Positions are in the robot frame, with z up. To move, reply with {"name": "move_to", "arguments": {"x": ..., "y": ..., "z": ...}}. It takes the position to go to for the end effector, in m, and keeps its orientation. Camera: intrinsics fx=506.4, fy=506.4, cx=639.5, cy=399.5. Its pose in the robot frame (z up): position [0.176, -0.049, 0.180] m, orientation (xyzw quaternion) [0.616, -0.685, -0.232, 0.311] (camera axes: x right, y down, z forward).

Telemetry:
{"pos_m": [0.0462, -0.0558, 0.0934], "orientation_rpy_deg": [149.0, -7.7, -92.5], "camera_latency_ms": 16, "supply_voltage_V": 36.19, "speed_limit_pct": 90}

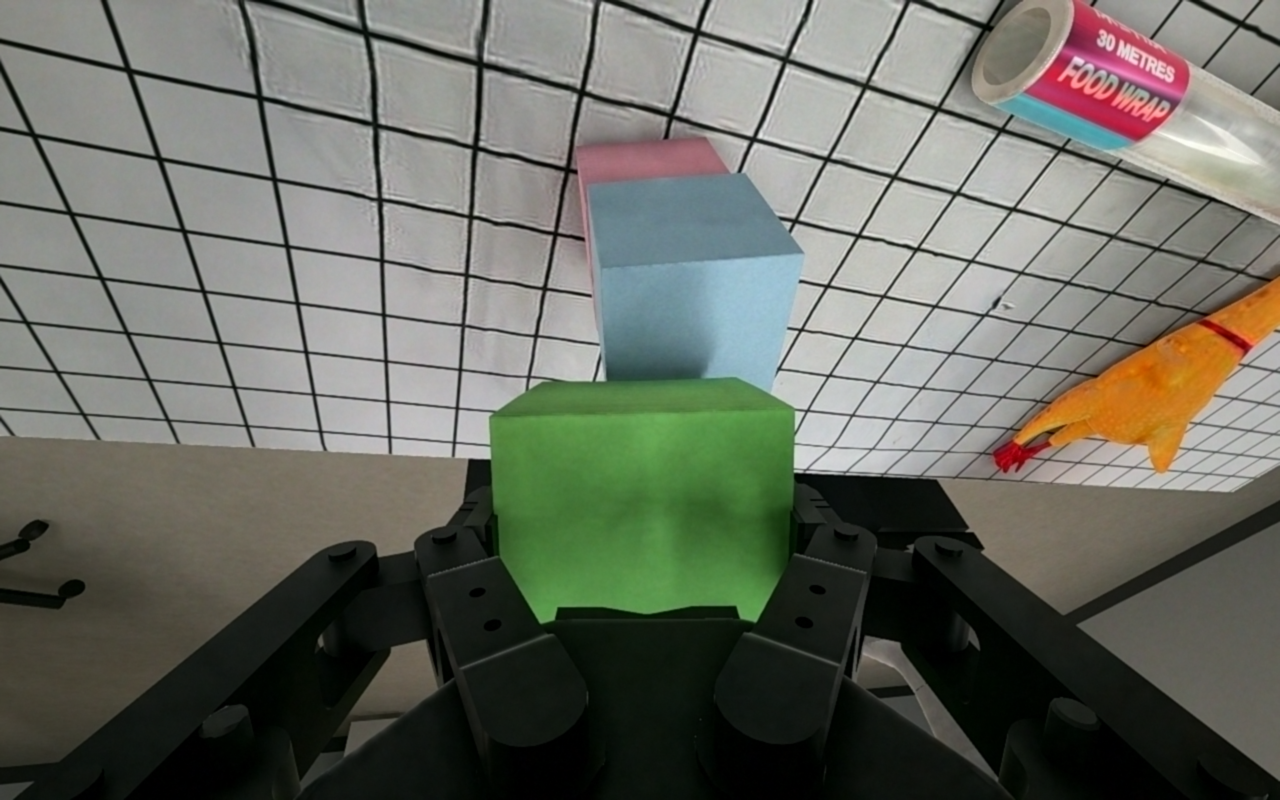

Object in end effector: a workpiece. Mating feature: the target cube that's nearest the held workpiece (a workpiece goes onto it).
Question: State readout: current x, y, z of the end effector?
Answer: [0.0462, -0.0558, 0.0934]
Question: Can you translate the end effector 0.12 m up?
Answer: {"name": "move_to", "arguments": {"x": 0.0462, "y": -0.0558, "z": 0.2134}}
